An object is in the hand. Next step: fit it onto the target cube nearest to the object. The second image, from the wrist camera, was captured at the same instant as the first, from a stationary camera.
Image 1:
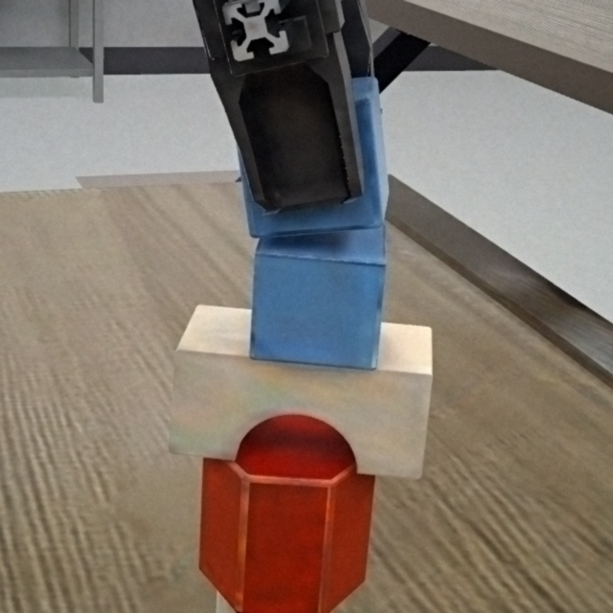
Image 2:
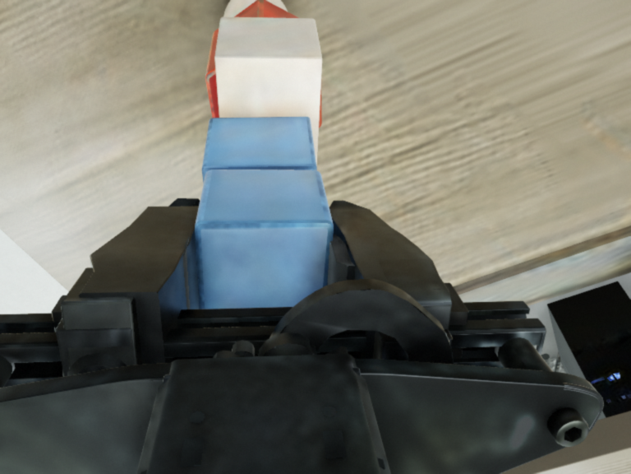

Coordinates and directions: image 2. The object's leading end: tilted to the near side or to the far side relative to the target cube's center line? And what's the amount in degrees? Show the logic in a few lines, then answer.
If it were straight, the object would be seen about 39° from end-on
It's seen about 28° from end-on
Its tail end leans 39 - 28 = 11° to the near side, so its leading end points to the far side
Final answer: far side, 11°
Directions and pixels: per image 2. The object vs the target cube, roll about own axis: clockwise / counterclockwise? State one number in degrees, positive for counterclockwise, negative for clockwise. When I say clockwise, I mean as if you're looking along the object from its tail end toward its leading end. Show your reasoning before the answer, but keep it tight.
Across its leading end, its midline runs from [207, 221] to [317, 222]
Matched to the target cube, that would run from [207, 223] to [318, 220]
So it's rolled about 3° clockwise
Final answer: -3
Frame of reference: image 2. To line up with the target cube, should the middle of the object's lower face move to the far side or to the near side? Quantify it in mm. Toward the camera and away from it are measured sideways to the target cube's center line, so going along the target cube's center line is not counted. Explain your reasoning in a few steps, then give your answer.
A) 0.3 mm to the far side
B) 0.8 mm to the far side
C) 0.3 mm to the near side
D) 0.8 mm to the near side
Image 2: leading end at [263, 221], target cube at [261, 213]
Image 1: leading end at [321, 216], target cube at [323, 236]
Let g be the gap along the axis, d the offset away from image 2's camera, and s the offset to the right in image 2
s ≈ 0.5 mm
In image 2 it looks 2.3 mm out along the axis: 0.61 g + 0.79 d = 2.3
In image 1 it looks 4.7 mm out along the axis: 0.95 g - 0.02 d + 0.31 s = 4.7
Solving: g = 4.8 mm, d = -0.8 mm
Final answer: B
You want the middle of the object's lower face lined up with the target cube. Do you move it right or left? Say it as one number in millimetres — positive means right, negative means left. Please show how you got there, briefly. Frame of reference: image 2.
Leading end at [263, 221], target cube at [261, 213]
Gap along the axis ≈ 4.8 mm
Pushed straight on, it lands at [263, 210]
Its miss has a component of 2.0 px right
Scale that way ≈ 3.7 px/mm
Offset = 2.0 / 3.7 = 0.5 mm
Final answer: -0.5
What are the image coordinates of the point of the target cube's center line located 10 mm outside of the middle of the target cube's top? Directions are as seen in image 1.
[326, 196]
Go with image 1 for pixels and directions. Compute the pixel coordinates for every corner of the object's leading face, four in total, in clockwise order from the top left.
[266, 204], [390, 193], [383, 229], [247, 240]
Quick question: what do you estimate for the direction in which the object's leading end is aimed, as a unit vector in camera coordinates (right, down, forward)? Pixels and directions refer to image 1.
[0.12, 0.93, 0.34]
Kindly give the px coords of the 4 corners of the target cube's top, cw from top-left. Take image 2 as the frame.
[199, 167], [317, 165], [314, 253], [211, 255]
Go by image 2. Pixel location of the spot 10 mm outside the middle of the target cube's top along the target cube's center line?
[261, 237]
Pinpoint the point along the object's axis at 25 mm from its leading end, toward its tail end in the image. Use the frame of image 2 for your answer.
[264, 274]
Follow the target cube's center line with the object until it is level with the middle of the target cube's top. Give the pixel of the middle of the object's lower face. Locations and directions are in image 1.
[320, 235]
